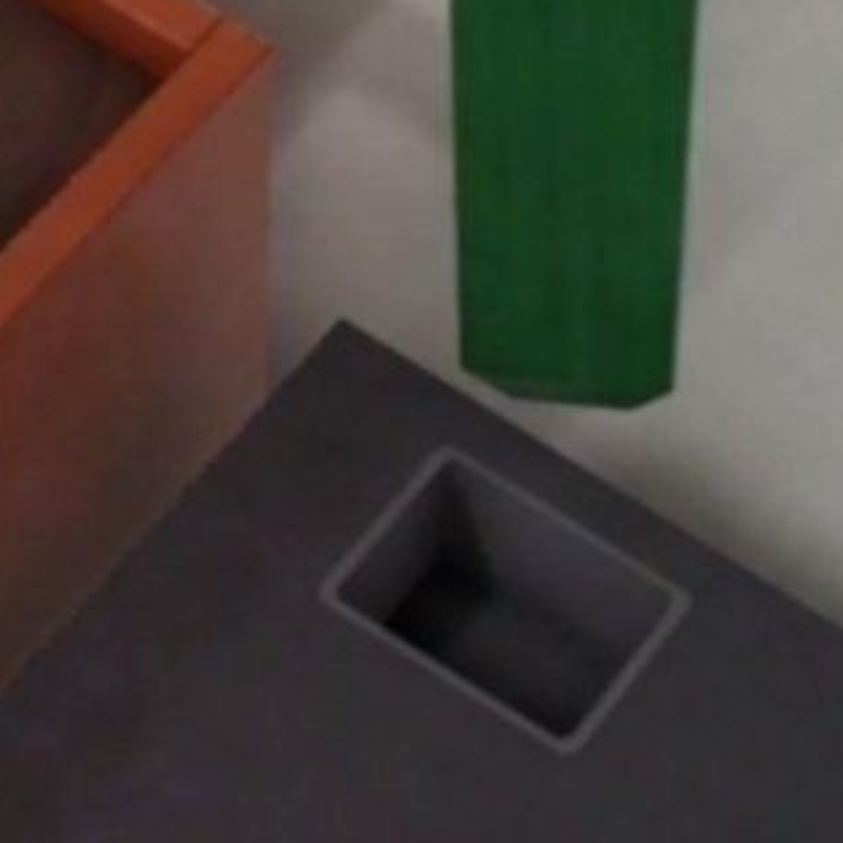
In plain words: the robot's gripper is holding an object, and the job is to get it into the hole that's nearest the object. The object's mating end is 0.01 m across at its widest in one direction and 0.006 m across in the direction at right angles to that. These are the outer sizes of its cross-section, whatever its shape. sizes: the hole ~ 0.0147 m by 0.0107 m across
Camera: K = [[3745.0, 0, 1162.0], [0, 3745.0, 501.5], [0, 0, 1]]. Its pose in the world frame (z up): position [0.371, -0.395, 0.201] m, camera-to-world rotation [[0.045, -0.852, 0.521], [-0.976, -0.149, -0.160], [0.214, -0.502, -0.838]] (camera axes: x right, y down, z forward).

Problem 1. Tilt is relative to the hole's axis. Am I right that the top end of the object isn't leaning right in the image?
Yes
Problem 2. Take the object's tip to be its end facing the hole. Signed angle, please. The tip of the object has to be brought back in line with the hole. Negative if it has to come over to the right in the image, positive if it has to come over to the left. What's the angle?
4°
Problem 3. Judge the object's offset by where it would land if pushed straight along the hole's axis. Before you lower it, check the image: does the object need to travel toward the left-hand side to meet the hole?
Yes
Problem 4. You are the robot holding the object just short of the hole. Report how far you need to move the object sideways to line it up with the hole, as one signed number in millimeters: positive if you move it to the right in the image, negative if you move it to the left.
-1.8 mm
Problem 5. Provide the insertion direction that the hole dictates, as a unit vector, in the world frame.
[0.00, 0.00, -1.00]
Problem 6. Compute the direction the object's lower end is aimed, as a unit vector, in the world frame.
[-0.02, -0.07, -1.00]
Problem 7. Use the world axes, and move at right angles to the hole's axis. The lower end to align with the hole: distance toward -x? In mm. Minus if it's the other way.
-1.0
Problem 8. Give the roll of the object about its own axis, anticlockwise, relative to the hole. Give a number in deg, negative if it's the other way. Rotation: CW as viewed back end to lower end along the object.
28
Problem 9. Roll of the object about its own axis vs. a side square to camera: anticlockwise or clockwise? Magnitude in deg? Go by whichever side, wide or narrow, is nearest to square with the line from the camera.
6° clockwise
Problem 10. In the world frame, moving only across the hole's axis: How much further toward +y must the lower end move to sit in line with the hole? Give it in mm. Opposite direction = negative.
1.8
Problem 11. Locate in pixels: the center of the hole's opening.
(506, 596)
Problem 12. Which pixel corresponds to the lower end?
(574, 389)
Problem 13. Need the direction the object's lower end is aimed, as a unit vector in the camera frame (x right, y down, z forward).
[-0.14, 0.53, 0.84]
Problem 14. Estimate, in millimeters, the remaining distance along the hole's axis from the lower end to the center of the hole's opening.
22.8 mm
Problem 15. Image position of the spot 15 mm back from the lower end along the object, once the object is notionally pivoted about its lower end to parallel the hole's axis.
(602, 210)
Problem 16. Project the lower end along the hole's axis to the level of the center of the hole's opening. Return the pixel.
(538, 617)
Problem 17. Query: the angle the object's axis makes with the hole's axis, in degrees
4
